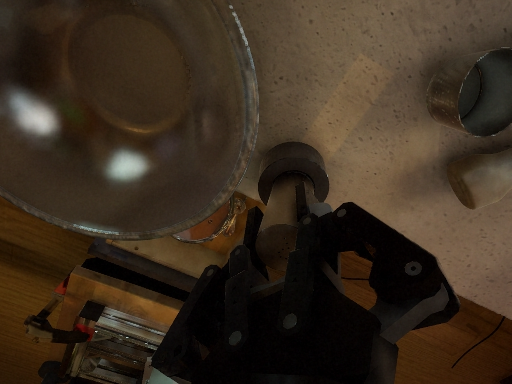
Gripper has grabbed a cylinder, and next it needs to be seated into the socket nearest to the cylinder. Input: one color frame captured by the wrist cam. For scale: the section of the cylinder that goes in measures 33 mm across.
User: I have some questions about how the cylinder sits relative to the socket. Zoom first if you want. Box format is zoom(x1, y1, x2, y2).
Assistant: zoom(220, 130, 400, 310)
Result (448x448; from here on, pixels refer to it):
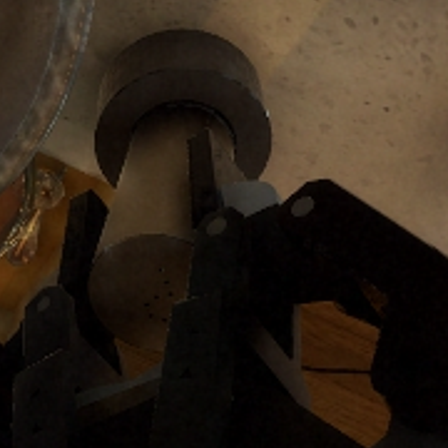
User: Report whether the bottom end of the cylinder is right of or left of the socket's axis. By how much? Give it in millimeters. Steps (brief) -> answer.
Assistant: Leading end at x=182, y=150, socket at x=182, y=146
Gap along the axis ≈ 4.8 mm
Pushed straight in, it lands at x=181, y=142
Its miss has a component of 0.7 px left
Scale that way ≈ 3.13 px/mm
Offset = 0.7 / 3.13 = 0.2 mm
Final answer: left, 0.2 mm
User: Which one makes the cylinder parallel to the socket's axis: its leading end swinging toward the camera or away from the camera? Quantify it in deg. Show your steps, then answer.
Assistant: Leading end at x=182, y=150
50 mm back along its center line: x=170, y=229
If it were straight, that would be at x=188, y=254
The difference has a component of 23.7 px toward the camera
At about 2.96 px/mm, that's 23.7 / 2.96 = 8.0 mm
Its rear end leans asin(8.0 / 50) = 9° that way, so its leading end points away from the camera
Final answer: toward, 9°
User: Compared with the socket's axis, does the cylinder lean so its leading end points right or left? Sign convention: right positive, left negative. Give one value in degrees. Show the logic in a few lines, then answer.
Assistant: Leading end at x=182, y=150
50 mm back along its center line: x=170, y=229
If it were straight, that would be at x=188, y=254
The difference has a component of 16.9 px left
At about 3.85 px/mm, that's 16.9 / 3.85 = 4.4 mm
Its rear end leans asin(4.4 / 50) = 5° that way, so its leading end points right
Final answer: 5
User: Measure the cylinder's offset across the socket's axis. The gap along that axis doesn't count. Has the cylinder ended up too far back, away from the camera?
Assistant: No
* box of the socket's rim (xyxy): [128, 100, 236, 189]
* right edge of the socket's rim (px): x=237, y=142
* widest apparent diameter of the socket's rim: 108 px
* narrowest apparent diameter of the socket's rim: 89 px
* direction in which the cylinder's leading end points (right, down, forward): [0.17, -0.41, 0.89]
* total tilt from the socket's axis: 11°
